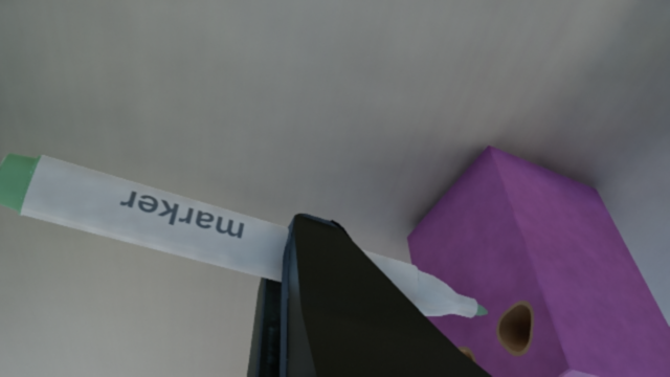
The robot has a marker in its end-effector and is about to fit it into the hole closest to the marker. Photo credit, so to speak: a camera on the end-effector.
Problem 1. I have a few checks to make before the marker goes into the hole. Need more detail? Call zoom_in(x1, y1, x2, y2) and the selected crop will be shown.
zoom_in(370, 167, 580, 377)
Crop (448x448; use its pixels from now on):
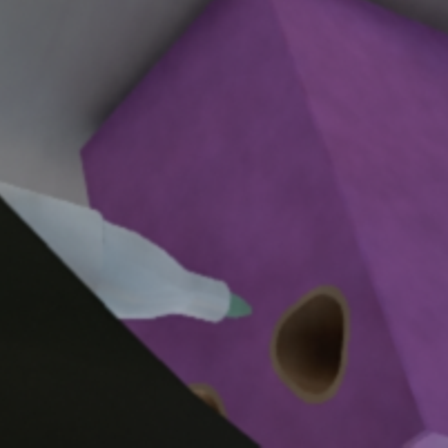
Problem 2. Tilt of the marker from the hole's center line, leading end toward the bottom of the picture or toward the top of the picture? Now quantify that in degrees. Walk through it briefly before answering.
Leading end at [249, 310]
20 mm back along its center line: [116, 273]
If it were straight, that would be at [116, 272]
The difference has a component of 0.8 px toward the bottom of the picture
At about 8.43 px/mm, that's 0.8 / 8.43 = 0.1 mm
Its tail end leans asin(0.1 / 20) = 0° that way
So: 0 deg
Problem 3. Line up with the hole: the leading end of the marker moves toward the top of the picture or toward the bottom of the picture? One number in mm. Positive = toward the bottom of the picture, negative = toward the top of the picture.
1.9
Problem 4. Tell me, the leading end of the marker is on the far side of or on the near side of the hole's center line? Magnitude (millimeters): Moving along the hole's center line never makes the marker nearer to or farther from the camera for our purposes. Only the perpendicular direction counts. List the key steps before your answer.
Leading end at [249, 310], hole at [311, 343]
Gap along the axis ≈ 13.7 mm
Pushed straight in, it lands at [333, 334]
Its miss has a component of 19.8 px to the near side
Scale that way ≈ 5.35 px/mm
Offset = 19.8 / 5.35 = 3.7 mm
So: 3.7 mm to the near side
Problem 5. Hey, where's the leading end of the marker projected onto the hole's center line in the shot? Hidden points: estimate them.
[228, 320]
